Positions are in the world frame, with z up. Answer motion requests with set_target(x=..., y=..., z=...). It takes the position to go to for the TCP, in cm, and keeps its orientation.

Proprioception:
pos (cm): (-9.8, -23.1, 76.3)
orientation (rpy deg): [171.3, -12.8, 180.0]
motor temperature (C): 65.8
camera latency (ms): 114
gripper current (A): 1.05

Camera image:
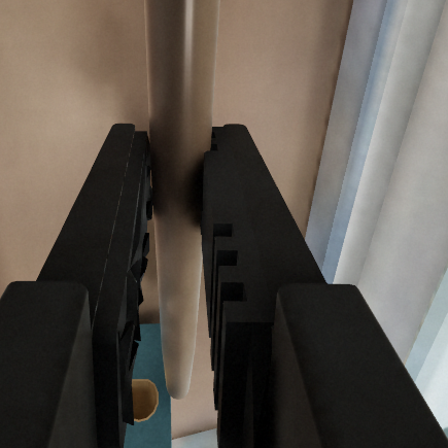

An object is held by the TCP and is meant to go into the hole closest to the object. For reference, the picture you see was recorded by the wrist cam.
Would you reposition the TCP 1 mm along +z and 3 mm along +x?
set_target(x=-9.5, y=-23.1, z=76.4)
